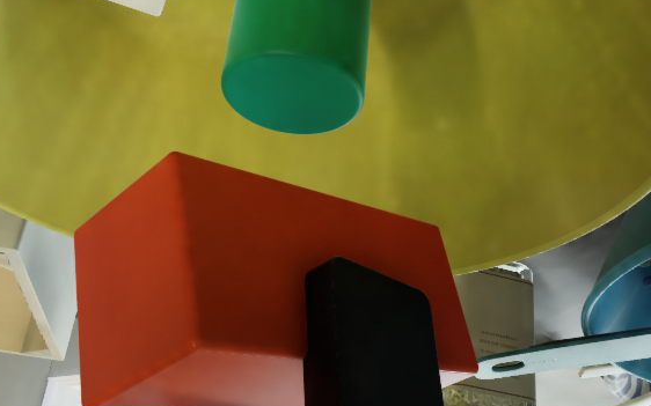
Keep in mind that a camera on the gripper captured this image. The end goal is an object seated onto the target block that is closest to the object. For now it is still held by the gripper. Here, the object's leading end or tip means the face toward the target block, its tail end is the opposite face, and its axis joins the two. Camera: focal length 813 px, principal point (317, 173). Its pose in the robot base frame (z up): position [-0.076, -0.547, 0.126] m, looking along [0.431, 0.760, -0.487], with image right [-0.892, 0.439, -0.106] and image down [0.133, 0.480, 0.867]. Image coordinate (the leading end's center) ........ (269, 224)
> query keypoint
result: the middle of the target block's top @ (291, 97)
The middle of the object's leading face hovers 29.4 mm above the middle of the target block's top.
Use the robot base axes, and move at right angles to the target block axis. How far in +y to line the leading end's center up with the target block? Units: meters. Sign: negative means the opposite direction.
0.0033
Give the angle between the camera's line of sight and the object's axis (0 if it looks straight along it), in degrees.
64.6°
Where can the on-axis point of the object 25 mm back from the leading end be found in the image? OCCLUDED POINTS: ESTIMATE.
(292, 364)
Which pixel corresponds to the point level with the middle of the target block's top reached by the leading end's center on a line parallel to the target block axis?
(290, 86)
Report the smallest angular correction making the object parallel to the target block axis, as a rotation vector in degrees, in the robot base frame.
[7, 14, 0]
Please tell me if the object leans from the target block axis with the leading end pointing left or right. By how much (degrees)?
left, 16.0°
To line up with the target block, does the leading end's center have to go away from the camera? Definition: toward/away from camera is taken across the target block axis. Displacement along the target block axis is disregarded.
yes
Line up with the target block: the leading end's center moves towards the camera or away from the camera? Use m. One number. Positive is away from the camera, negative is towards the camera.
0.0036
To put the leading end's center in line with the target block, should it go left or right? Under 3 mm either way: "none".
none
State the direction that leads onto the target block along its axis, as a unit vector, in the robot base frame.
[0.00, 0.00, -1.00]
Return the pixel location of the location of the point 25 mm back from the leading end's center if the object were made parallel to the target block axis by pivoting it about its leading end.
(248, 365)
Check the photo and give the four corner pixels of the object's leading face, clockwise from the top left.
(70, 229), (171, 143), (439, 220), (334, 278)
